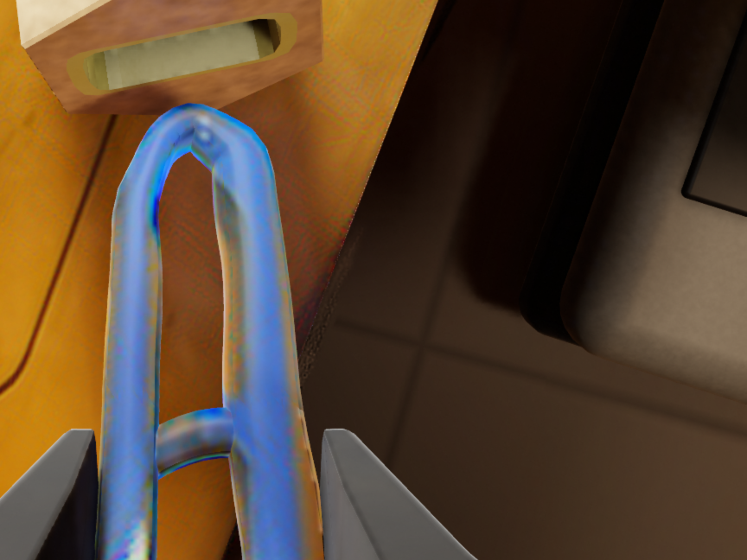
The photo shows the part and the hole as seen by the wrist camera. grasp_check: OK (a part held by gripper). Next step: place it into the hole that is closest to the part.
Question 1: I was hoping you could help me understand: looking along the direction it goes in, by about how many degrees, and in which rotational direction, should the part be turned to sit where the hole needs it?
8.7° counterclockwise
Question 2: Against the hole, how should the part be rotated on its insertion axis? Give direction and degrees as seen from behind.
Anticlockwise 8.7°
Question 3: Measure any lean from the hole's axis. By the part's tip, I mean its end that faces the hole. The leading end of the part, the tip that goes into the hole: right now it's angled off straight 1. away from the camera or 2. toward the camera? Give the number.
1
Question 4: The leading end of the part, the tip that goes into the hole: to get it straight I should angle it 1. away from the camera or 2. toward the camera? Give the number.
2
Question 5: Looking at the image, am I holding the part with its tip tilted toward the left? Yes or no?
No
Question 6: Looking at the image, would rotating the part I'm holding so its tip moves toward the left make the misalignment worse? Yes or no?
No
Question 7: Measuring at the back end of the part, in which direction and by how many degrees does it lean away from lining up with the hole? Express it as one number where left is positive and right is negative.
+7.6°
